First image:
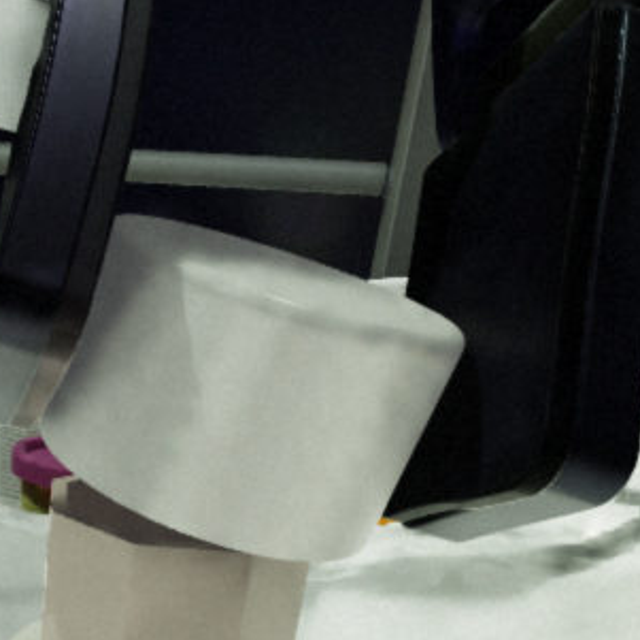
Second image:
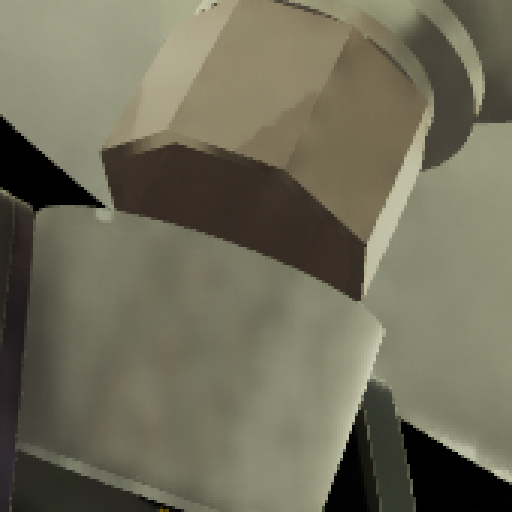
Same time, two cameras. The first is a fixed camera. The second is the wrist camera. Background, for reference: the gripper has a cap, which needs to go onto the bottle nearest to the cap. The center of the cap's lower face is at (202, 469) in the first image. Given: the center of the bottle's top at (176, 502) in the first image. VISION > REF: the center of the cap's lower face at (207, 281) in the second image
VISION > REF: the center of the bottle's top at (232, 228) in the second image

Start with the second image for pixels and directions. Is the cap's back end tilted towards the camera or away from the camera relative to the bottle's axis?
away

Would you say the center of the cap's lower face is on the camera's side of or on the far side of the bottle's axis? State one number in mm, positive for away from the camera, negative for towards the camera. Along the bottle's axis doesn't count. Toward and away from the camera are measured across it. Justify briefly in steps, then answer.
The second image: leading end at (207, 281), bottle at (232, 228)
The first image: leading end at (202, 469), bottle at (176, 502)
Let g be the gap along the axis, d the offset away from the second image's camera, and s the offset to the right in the second image
s ≈ 0.1 mm
In the second image it looks 4.8 mm out along the axis: 0.89 g + 0.45 d = 4.8
In the first image it looks 3.1 mm out along the axis: 0.96 g - 0.23 d + 0.18 s = 3.1
Solving: g = 3.9 mm, d = 2.9 mm
Answer: +2.9

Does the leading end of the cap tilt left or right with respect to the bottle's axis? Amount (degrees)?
7 deg left
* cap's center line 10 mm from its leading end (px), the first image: (245, 363)
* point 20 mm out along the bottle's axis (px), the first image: (205, 278)
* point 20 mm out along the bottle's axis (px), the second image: (123, 439)
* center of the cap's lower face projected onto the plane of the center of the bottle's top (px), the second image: (226, 242)
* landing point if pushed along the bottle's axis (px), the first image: (196, 511)

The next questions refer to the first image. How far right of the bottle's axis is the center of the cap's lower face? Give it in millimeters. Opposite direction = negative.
+1.9

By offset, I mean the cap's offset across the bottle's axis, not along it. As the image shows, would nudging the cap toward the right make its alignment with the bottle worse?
Yes
